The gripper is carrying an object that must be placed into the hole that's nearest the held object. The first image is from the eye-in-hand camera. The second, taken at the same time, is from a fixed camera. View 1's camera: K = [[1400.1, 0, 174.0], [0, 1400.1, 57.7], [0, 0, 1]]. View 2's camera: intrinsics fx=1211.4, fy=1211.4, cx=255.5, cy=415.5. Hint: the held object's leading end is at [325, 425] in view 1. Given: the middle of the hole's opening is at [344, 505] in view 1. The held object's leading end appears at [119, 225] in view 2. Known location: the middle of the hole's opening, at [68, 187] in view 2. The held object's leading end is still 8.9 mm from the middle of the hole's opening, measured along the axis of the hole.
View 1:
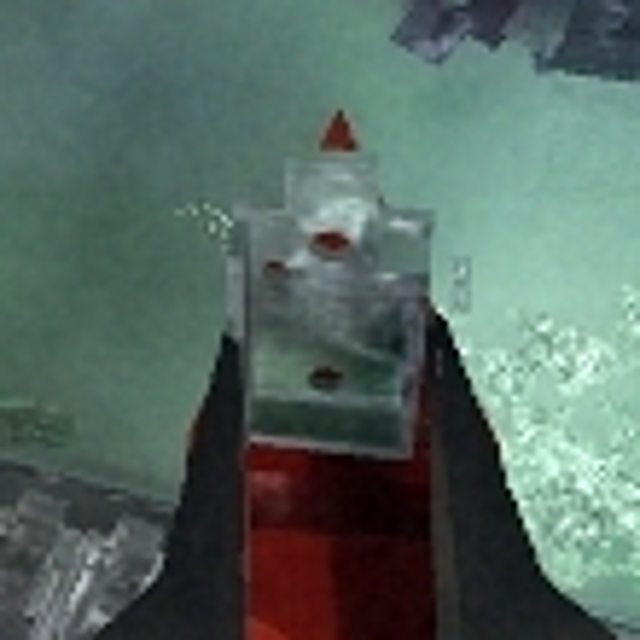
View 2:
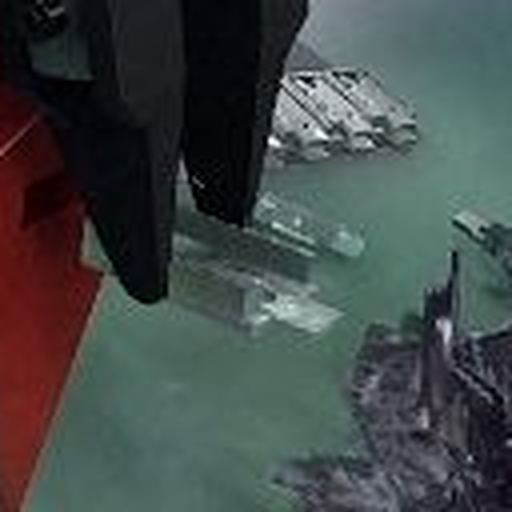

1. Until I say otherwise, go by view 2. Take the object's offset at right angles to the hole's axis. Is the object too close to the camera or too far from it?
Too far
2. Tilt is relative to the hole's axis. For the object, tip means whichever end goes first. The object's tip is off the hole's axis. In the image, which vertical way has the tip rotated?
Down
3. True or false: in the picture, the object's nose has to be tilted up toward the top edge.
True
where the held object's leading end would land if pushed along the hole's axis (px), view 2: [75, 198]
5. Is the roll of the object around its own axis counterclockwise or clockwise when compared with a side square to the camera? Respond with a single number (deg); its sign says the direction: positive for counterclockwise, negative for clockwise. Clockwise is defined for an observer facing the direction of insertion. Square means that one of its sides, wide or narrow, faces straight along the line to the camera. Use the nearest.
28
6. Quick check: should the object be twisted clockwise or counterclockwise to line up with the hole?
counterclockwise
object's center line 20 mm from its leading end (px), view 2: [226, 270]
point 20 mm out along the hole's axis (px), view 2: [170, 250]
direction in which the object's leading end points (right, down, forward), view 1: [0.05, 0.76, 0.65]
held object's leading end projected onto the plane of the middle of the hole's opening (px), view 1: [323, 483]
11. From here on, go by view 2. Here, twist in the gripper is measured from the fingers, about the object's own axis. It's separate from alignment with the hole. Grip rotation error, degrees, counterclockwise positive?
-8°
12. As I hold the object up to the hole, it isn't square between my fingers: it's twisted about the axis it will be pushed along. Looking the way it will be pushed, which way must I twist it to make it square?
Counterclockwise
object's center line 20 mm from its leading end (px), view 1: [328, 304]
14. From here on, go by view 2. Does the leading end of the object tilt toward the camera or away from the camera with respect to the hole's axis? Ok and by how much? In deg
6° away
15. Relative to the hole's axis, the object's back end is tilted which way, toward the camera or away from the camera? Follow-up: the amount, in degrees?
6° toward
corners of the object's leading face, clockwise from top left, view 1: [242, 390], [415, 409], [412, 461], [234, 440]
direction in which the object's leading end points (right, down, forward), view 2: [-0.83, -0.39, 0.40]
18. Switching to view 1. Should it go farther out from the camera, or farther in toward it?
Farther in toward the camera, 3 mm.
